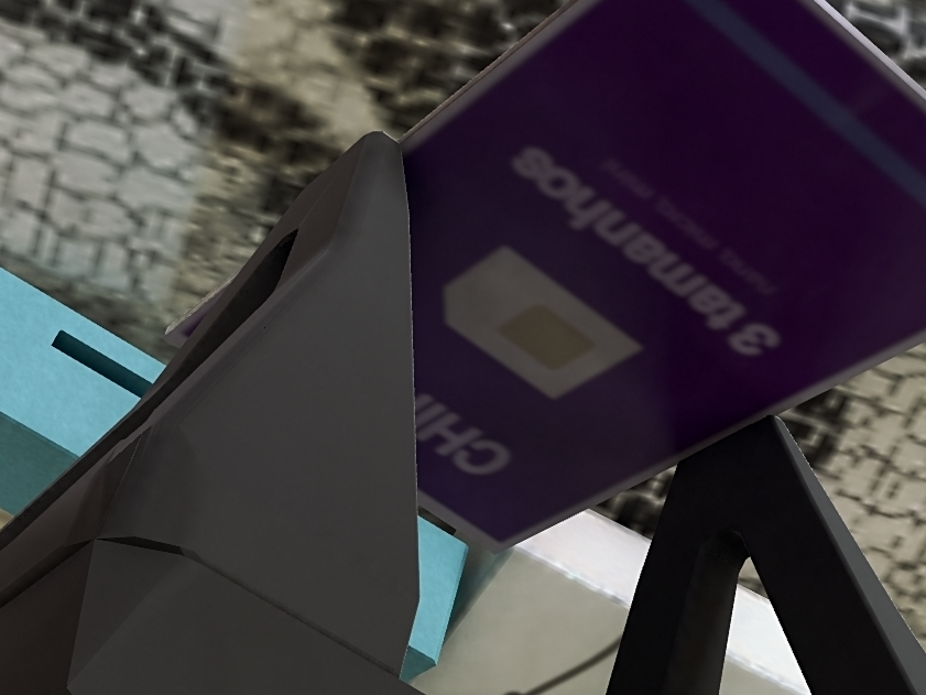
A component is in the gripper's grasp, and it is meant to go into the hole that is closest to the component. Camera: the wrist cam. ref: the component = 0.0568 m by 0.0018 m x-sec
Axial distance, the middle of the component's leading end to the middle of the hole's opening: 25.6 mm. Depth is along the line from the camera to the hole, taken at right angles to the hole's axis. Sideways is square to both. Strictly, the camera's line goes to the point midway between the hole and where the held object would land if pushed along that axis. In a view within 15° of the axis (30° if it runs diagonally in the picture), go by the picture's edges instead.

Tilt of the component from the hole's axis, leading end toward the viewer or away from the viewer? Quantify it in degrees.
7 degrees toward
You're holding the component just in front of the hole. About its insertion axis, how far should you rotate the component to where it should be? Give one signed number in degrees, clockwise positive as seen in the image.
+3°
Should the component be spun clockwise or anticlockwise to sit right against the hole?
clockwise
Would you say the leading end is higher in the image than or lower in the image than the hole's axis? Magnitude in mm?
11.1 mm lower
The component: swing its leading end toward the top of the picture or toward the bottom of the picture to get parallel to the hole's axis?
Down
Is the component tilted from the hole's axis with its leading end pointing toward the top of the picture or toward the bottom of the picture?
Up
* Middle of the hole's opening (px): (225, 437)
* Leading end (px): (337, 445)
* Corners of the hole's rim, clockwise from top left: (60, 329), (389, 523), (384, 541), (50, 345)
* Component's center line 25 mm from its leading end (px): (458, 369)
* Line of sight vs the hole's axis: 34 degrees
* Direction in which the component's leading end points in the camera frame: [-0.61, 0.49, 0.62]
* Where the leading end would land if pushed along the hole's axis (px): (254, 513)
